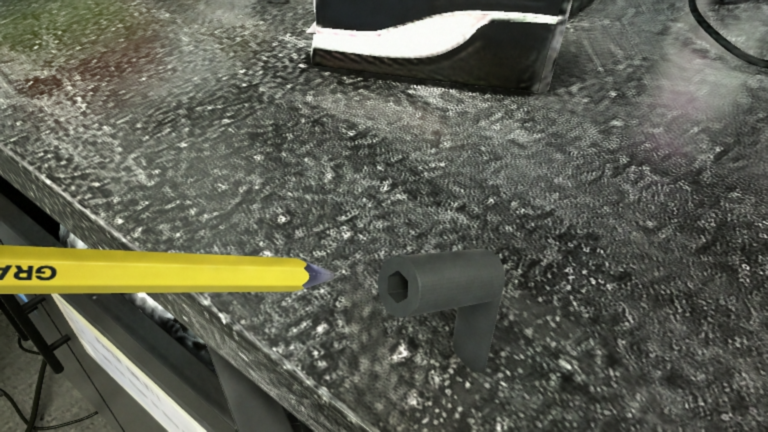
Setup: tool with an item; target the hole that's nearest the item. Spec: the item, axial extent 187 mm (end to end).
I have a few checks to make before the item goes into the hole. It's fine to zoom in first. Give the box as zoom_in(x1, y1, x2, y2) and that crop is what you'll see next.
zoom_in(170, 120, 420, 370)
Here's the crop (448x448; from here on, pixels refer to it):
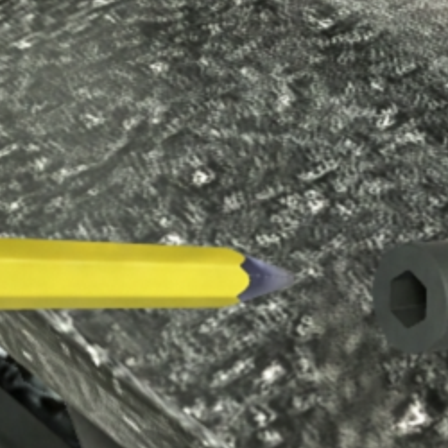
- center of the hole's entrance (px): x=407, y=299
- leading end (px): x=292, y=278
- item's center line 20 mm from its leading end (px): x=166, y=276
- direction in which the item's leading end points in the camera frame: [0.70, 0.09, 0.71]
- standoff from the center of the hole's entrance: 20 mm
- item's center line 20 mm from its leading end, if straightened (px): x=160, y=292
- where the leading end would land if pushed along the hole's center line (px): x=401, y=266
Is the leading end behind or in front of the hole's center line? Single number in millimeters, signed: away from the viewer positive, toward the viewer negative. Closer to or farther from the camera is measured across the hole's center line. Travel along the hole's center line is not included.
0
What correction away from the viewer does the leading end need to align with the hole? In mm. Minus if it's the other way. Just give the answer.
0
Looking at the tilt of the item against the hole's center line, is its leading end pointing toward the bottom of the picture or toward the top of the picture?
down
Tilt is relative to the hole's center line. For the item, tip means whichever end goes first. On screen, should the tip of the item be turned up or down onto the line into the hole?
up
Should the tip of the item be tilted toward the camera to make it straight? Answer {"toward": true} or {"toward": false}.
{"toward": true}
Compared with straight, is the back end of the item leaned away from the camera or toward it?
Toward the camera
